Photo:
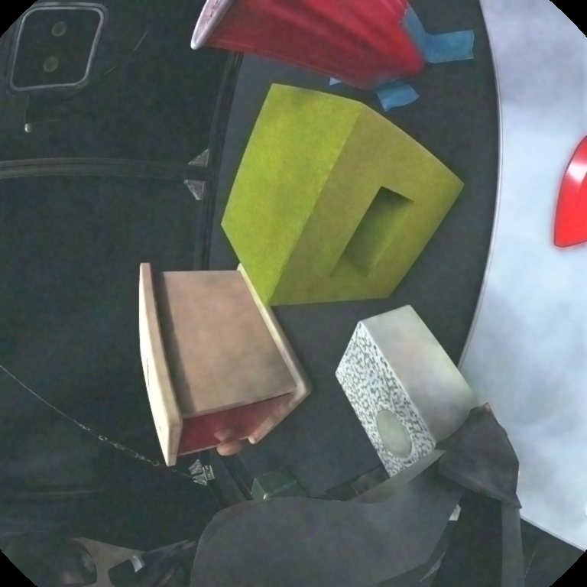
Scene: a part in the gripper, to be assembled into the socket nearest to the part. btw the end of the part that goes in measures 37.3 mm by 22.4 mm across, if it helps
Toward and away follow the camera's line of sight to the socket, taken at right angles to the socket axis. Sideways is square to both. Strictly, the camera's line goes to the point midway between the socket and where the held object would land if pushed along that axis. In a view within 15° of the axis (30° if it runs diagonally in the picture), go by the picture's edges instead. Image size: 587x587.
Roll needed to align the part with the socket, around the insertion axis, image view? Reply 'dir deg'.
cw 19.2

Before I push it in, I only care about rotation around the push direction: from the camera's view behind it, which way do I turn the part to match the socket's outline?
Clockwise

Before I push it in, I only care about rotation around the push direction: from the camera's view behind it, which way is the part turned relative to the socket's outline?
Counterclockwise

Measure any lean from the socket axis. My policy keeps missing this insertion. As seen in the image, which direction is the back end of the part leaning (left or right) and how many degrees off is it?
Left, 2.7 degrees

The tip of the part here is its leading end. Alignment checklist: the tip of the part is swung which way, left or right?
right

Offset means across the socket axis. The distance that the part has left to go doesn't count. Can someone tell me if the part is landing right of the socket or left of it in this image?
It's landing left of it.

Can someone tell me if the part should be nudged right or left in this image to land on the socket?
It should be nudged right.

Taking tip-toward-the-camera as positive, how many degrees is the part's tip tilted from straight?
-4.0 degrees

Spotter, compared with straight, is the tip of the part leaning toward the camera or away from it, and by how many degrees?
Away from the camera, 4.0°

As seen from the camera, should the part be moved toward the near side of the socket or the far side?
near

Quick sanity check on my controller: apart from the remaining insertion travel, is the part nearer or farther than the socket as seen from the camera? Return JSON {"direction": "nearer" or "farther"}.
{"direction": "farther"}

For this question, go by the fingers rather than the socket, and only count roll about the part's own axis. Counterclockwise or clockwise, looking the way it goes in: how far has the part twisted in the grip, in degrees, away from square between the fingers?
counterclockwise, 10.3 degrees
